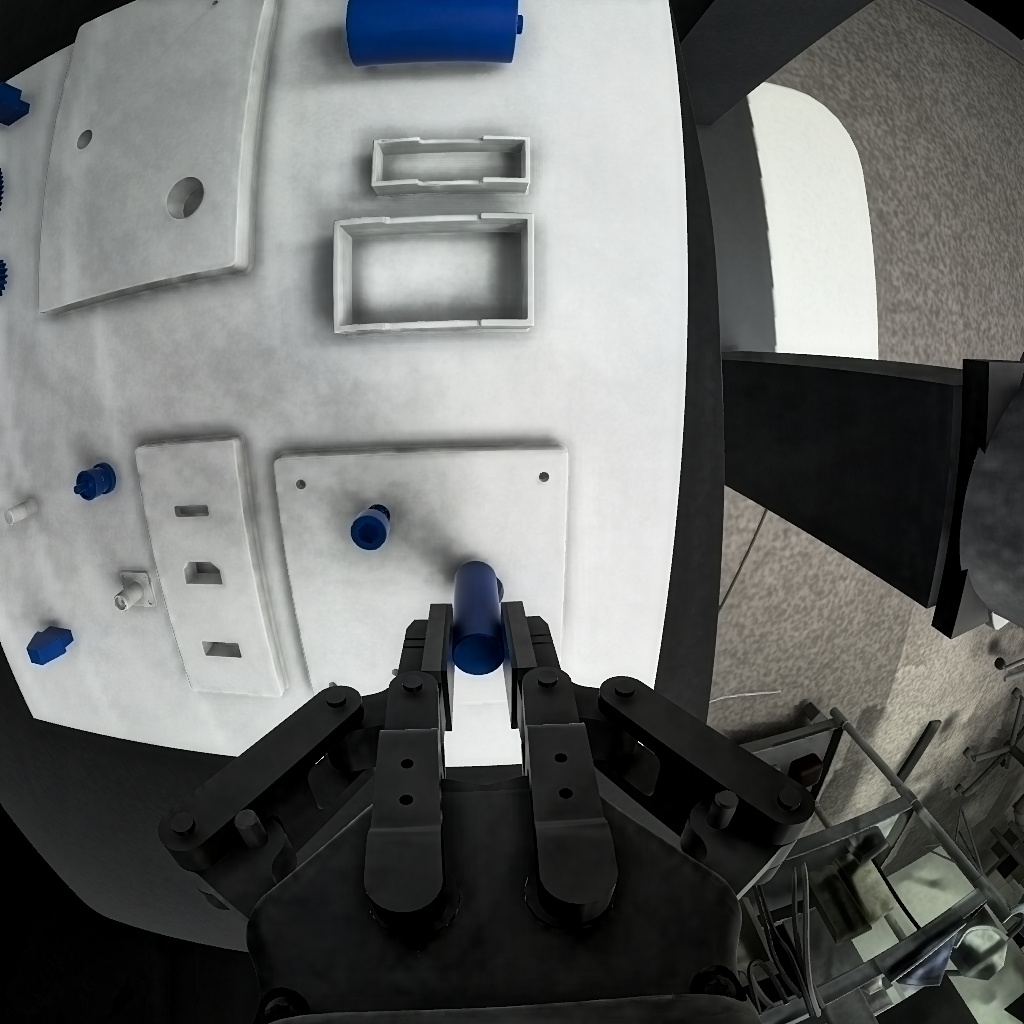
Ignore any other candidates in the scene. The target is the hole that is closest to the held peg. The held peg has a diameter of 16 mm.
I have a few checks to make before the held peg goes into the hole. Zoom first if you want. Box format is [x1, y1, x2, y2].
[420, 530, 580, 690]
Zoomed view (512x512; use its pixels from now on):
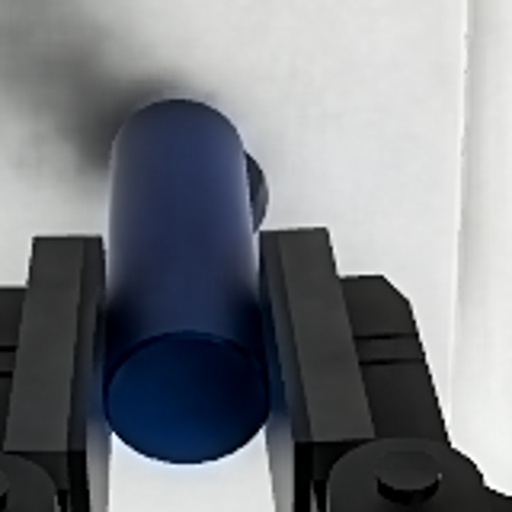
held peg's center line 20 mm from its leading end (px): (180, 243)
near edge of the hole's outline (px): (193, 134)
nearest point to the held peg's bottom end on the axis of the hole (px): (196, 201)

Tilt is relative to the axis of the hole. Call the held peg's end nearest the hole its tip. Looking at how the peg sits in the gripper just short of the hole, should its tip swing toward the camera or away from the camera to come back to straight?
Its tip should swing 4° away from the camera.

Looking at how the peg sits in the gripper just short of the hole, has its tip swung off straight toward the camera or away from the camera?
Its tip has swung 4° toward the camera.
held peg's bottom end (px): (177, 157)
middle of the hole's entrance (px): (196, 198)
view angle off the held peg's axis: 28°
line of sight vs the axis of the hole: 26°

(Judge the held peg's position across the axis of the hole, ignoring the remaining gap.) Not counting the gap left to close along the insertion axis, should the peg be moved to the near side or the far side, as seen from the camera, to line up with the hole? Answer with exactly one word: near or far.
far

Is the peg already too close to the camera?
Yes
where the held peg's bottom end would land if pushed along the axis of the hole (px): (177, 154)
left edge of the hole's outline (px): (125, 202)
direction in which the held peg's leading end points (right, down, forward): [-0.08, -0.36, 0.93]

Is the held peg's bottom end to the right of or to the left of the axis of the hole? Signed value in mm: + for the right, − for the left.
-2.0

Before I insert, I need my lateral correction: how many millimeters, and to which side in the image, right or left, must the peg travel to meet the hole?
2.0 mm, right
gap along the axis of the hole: 0.7 mm
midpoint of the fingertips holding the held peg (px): (185, 349)
